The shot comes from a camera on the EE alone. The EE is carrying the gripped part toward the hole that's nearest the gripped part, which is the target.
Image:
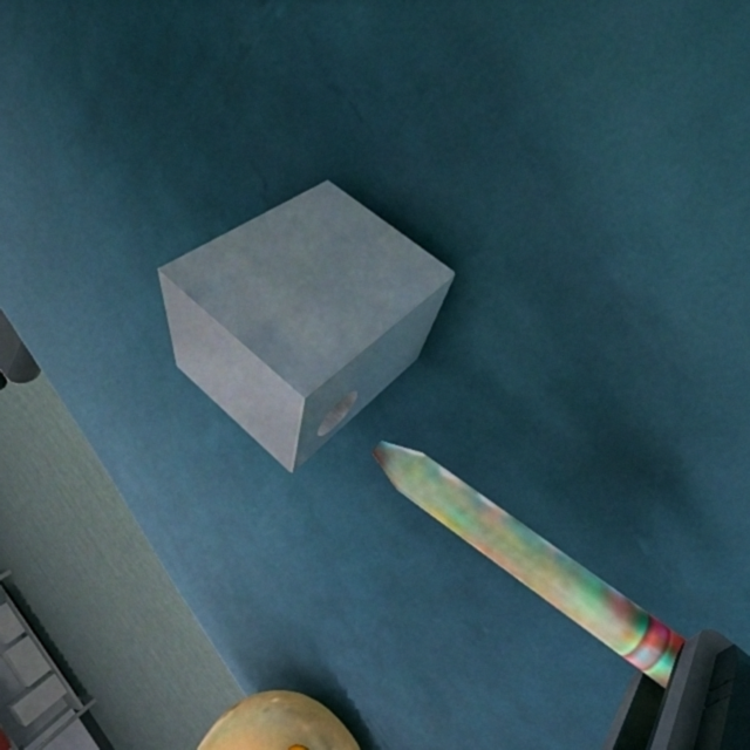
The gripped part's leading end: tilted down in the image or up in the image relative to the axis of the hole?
Down
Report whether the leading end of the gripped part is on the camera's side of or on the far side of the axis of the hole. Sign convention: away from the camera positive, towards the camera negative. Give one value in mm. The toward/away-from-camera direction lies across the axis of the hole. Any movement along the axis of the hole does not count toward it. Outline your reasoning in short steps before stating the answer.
Leading end at (376, 447), hole at (338, 413)
Gap along the axis ≈ 12.8 mm
Pushed straight in, it lands at (341, 416)
Its miss has a component of 4.1 px away from the camera
Scale that way ≈ 0.92 px/mm
Offset = 4.1 / 0.92 = 4.5 mm
Answer: 4.5
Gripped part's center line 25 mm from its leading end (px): (455, 504)
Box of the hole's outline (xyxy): [317, 390, 357, 436]
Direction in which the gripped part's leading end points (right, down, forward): [-0.80, -0.55, 0.25]
